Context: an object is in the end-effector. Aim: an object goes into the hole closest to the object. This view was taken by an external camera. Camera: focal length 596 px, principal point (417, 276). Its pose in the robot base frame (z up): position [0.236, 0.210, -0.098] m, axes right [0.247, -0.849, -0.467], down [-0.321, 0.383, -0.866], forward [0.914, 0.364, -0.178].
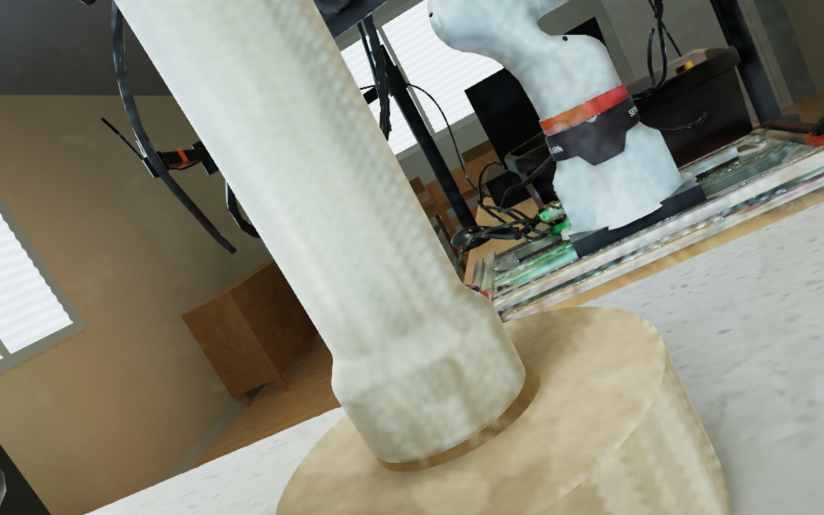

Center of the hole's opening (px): (455, 411)
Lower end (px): (449, 411)
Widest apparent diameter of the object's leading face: 174 px
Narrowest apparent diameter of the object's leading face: 65 px
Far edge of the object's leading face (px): (435, 385)
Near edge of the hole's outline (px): (477, 449)
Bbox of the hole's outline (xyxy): [376, 361, 539, 471]
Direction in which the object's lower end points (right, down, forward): [0.48, 0.86, 0.16]
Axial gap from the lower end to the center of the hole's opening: 2.0 mm
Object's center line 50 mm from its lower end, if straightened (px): (342, 218)
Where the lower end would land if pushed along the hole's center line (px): (453, 418)
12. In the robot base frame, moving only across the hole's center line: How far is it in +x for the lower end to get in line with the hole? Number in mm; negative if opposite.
2.9
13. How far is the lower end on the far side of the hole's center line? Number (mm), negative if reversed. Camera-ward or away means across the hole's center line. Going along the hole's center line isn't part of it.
-2.6
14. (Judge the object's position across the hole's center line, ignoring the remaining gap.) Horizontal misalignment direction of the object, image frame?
left
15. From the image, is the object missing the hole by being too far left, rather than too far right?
Yes
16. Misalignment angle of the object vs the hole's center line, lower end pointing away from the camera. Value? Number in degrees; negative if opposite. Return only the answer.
-1
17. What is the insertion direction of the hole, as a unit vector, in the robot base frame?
[0.00, 0.00, -1.00]
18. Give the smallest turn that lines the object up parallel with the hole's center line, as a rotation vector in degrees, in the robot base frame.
[1, -1, 0]
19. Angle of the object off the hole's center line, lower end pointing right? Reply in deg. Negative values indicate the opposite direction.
1
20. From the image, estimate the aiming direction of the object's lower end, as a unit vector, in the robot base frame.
[-0.01, -0.02, -1.00]
